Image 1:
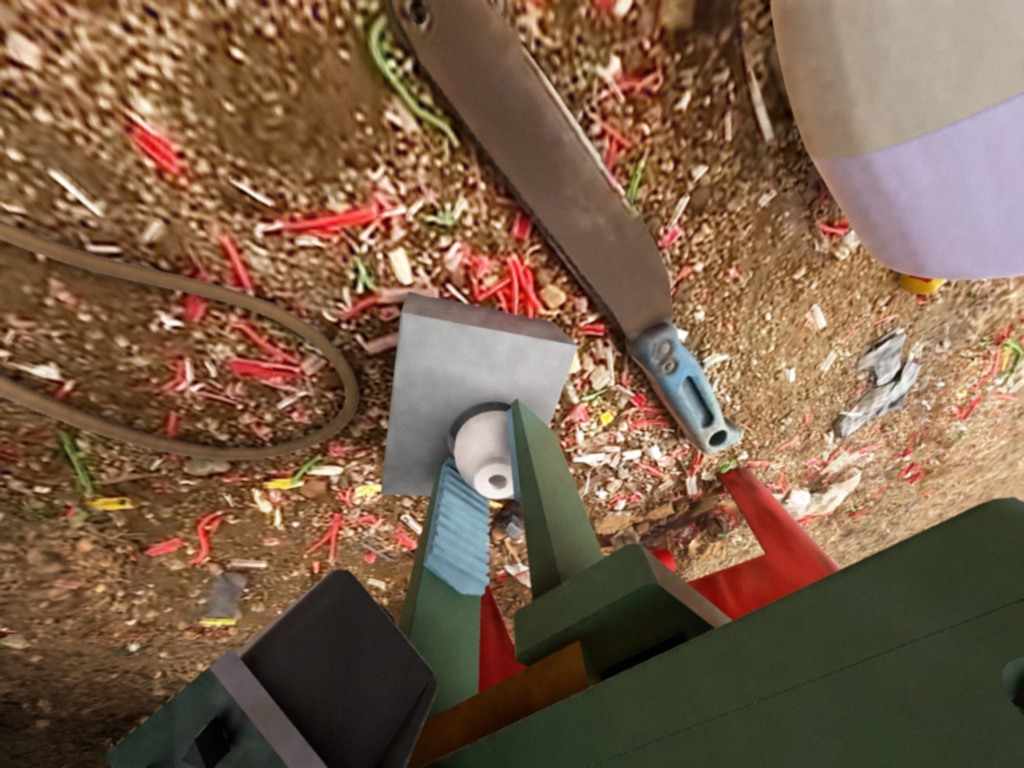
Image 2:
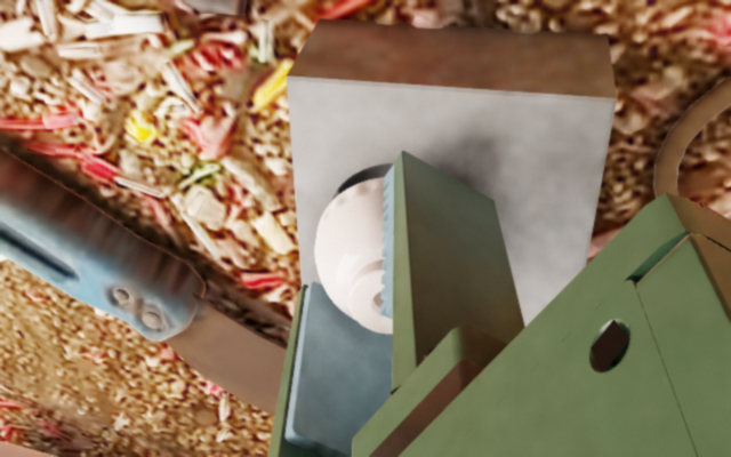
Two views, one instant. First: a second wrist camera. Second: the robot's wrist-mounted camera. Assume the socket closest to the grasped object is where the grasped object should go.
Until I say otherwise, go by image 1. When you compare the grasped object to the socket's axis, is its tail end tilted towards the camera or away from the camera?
towards
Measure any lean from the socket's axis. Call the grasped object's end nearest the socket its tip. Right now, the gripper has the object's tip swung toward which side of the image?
Right
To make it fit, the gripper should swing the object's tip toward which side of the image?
Left
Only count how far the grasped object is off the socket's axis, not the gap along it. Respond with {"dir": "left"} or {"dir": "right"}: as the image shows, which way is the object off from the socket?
{"dir": "right"}
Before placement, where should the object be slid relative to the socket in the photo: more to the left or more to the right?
It should be slid more to the left.
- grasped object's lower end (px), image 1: [495, 444]
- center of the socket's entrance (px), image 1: [489, 437]
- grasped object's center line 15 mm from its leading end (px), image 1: [496, 468]
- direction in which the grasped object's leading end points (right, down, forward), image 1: [-0.07, -0.46, 0.89]
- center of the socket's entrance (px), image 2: [403, 230]
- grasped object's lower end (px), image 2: [391, 240]
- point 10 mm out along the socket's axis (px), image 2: [397, 256]
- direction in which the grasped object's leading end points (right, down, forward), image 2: [0.04, -0.57, 0.82]
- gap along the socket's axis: 5 mm
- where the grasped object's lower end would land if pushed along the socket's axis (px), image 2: [394, 228]
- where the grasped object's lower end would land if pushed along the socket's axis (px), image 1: [494, 437]
